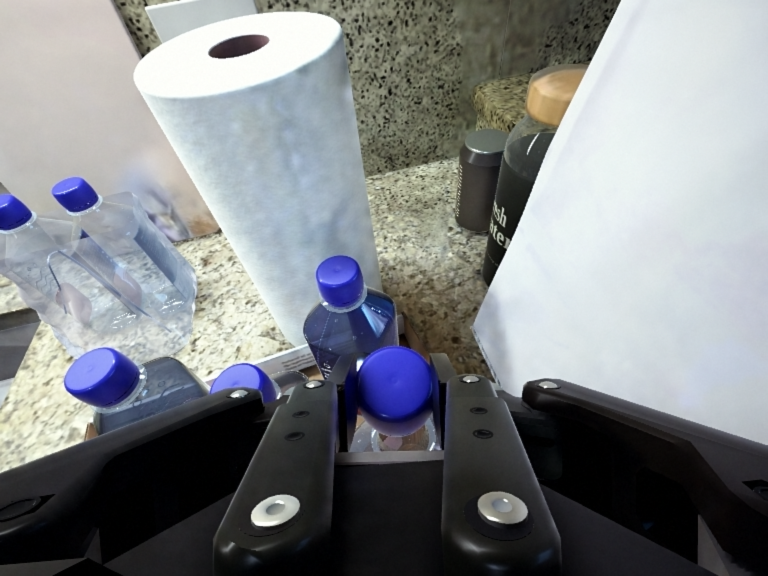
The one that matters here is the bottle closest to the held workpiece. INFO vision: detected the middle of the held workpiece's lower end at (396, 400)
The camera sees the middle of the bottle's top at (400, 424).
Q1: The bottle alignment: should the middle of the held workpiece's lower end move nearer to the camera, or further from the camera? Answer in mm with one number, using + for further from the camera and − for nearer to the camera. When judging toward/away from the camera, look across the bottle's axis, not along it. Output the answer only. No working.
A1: 0.0
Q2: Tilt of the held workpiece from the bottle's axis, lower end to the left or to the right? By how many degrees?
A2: left, 1°
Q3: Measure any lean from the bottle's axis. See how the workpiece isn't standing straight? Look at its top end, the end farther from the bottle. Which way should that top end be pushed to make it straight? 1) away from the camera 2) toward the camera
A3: 1
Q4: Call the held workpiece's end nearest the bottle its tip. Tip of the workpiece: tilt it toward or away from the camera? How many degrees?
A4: Toward, 4°
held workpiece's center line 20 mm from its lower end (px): (394, 382)
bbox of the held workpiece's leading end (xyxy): [360, 366, 432, 437]
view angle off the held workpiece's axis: 18°
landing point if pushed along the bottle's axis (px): (400, 424)
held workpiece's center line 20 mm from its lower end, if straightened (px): (392, 378)
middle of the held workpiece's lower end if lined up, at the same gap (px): (396, 399)
